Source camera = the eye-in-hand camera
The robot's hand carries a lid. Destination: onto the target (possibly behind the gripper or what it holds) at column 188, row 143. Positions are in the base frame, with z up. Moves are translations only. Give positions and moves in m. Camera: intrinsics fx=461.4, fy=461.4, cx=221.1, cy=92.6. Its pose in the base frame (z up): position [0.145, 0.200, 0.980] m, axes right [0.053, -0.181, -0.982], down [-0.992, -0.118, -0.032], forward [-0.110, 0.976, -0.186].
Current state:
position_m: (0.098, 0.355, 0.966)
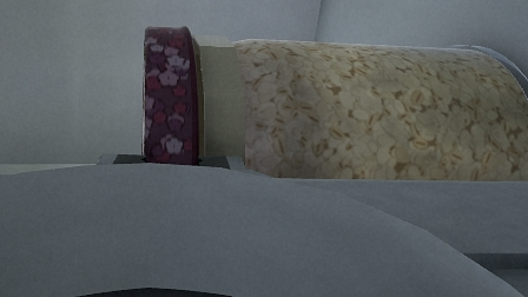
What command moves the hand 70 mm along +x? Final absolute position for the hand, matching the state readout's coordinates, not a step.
(0.168, 0.355, 0.966)
